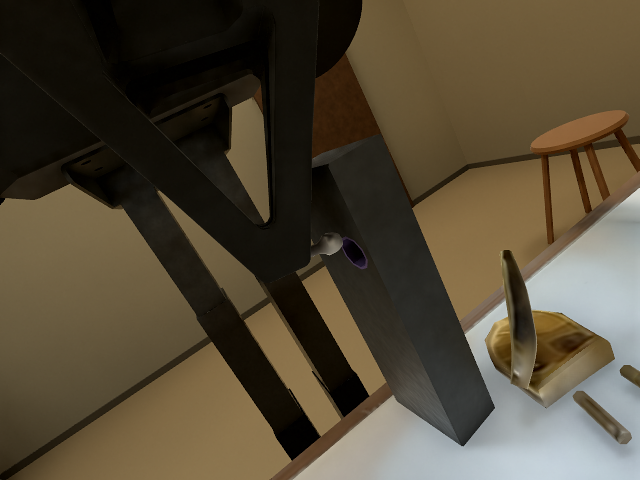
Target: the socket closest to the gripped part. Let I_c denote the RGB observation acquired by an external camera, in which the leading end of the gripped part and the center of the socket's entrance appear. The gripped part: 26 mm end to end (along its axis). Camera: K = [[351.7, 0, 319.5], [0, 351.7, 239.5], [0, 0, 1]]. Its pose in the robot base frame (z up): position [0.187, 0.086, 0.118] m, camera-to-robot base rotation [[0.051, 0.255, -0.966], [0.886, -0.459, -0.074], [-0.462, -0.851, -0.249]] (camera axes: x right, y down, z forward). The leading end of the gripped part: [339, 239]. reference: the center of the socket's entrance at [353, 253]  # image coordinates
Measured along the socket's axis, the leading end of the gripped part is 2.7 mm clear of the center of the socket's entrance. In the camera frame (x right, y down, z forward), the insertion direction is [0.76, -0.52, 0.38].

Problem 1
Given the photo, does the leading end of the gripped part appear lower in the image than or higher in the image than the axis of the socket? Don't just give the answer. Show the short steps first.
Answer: Leading end at [339, 239], socket at [353, 253]
Gap along the axis ≈ 2.7 mm
Pushed straight in, it lands at [346, 234]
Its miss has a component of 19.4 px toward the top of the picture
Scale that way ≈ 3.25 px/mm
Offset = 19.4 / 3.25 = 6.0 mm
So: higher
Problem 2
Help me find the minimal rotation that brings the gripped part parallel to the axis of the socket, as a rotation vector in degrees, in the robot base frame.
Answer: [8, 4, 9]
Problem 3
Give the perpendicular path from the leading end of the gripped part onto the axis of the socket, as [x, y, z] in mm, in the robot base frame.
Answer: [-1.2, -0.6, -6.8]
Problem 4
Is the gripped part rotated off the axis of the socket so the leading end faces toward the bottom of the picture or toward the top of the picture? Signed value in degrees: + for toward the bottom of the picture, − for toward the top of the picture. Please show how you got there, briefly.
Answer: Leading end at [339, 239]
10 mm back along its center line: [310, 252]
If it were straight, that would be at [314, 257]
The difference has a component of 6.5 px toward the top of the picture
At about 3.42 px/mm, that's 6.5 / 3.42 = 1.9 mm
Its tail end leans asin(1.9 / 10) = 11° that way, so its leading end points toward the bottom of the picture
So: 11
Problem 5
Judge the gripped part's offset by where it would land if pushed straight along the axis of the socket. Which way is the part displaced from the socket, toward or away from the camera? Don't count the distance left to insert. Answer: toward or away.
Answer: toward
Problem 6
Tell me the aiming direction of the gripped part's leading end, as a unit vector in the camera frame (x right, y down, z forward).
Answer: [0.88, -0.38, 0.26]
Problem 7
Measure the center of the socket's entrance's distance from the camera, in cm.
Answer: 11.1 cm
